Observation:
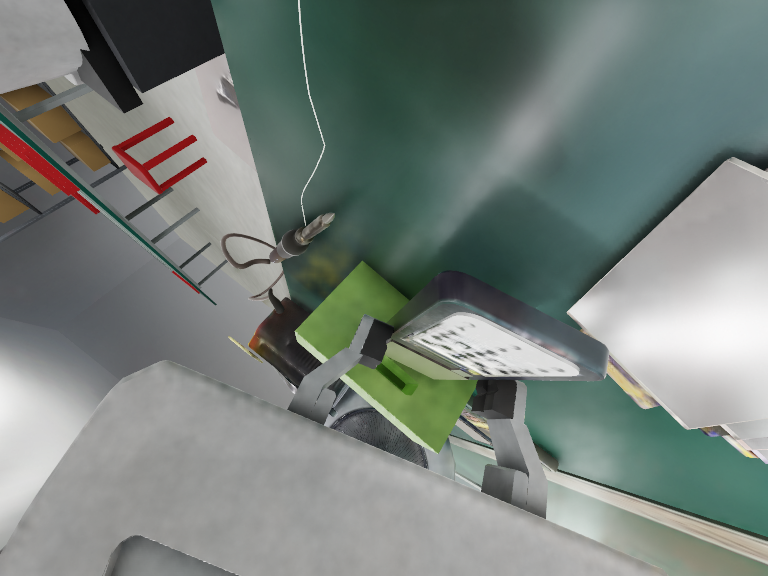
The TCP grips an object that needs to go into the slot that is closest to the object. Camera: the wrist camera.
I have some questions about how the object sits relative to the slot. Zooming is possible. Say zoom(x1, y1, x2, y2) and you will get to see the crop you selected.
zoom(330, 236, 670, 576)
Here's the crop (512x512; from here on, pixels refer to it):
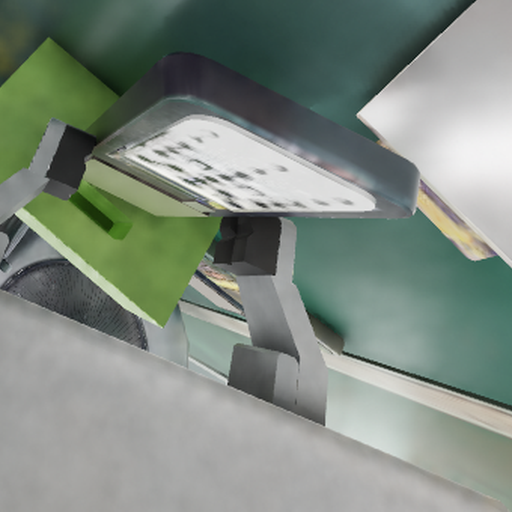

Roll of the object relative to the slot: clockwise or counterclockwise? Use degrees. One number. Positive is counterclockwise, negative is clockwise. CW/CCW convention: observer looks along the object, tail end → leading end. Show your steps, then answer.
Across its leading end, its midline runs from (106, 192) to (114, 173)
Matched to the slot, that would run from (104, 191) to (116, 175)
So it's rolled about 14° counterclockwise
Answer: +14

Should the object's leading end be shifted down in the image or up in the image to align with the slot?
down

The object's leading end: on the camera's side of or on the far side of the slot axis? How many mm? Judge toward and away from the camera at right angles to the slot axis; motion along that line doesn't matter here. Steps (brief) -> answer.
Leading end at (110, 183), slot at (82, 194)
Gap along the axis ≈ 2.2 mm
Pushed straight in, it lands at (109, 183)
Its miss has a component of 28.9 px away from the camera
Scale that way ≈ 2.13 px/mm
Offset = 28.9 / 2.13 = 13.6 mm
Answer: far side, 13.6 mm

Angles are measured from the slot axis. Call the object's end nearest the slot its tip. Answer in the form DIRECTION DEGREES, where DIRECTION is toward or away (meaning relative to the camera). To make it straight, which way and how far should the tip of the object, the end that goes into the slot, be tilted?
toward 4

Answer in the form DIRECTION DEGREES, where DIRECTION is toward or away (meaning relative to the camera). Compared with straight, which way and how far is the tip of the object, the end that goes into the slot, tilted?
away 4

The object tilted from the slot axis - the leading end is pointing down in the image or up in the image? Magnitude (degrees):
0°

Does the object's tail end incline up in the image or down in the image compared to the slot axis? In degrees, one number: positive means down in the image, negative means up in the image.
0

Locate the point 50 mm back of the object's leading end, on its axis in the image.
(146, 173)

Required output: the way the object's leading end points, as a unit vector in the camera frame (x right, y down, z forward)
[-0.18, 0.30, 0.94]

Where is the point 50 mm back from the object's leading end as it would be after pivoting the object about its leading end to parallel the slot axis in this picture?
(155, 169)
